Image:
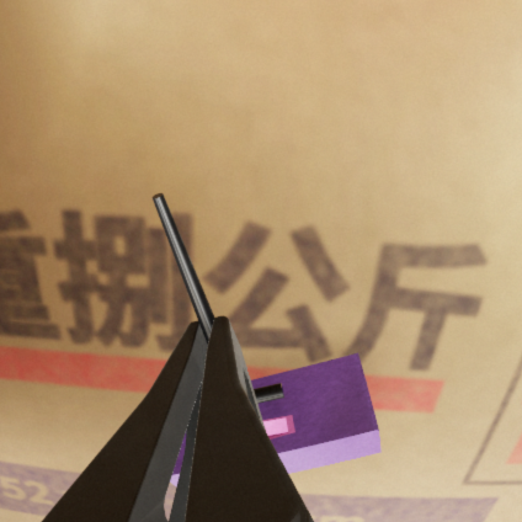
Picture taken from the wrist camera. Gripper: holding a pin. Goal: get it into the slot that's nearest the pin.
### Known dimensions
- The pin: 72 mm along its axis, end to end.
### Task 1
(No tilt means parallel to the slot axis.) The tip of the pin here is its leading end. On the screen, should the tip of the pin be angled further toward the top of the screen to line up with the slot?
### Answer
Yes
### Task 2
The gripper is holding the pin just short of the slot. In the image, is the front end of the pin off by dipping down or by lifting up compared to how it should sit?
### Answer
down
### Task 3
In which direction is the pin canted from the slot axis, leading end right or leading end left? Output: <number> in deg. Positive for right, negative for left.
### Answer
-1
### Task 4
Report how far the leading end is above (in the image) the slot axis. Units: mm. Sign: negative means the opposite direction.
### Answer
-1
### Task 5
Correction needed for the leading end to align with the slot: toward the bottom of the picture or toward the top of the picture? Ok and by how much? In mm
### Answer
1 mm up
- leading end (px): (240, 405)
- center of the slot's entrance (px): (247, 434)
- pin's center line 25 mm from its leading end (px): (217, 346)
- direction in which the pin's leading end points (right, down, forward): [0.30, 0.74, 0.61]
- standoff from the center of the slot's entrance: 25 mm
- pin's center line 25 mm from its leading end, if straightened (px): (215, 364)
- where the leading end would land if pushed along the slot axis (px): (259, 435)
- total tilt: 16°
